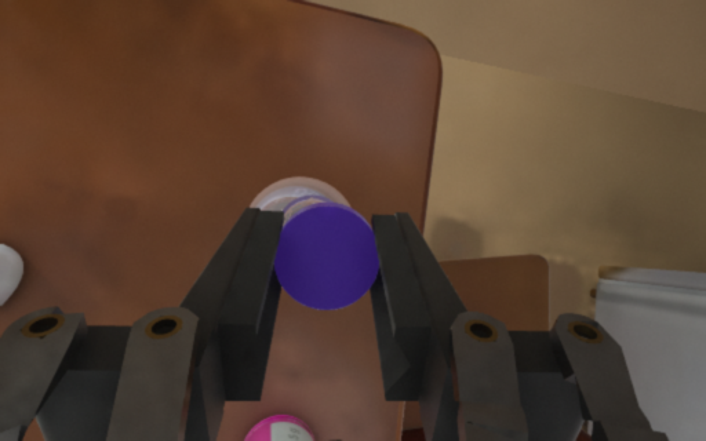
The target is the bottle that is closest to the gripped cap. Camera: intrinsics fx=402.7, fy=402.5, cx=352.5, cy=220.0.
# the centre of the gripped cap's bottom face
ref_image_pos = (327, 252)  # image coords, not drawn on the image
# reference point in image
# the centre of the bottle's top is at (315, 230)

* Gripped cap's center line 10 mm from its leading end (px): (327, 258)
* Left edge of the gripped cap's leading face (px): (276, 251)
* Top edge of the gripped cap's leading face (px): (327, 201)
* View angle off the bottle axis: 7°
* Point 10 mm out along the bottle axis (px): (318, 230)
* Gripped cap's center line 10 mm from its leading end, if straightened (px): (332, 253)
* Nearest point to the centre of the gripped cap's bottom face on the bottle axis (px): (327, 228)
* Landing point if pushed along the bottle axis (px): (314, 249)

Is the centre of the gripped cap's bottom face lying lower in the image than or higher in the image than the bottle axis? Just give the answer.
Lower

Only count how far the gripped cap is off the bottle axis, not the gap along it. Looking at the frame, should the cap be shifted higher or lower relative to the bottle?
Higher

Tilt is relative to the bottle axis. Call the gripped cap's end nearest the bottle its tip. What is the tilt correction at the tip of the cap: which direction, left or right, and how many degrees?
Left, 8°

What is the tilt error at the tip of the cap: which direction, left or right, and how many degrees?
Right, 8°

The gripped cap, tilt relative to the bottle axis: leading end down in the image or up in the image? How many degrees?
Up, 9°

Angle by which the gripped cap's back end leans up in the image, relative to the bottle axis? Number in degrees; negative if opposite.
-9
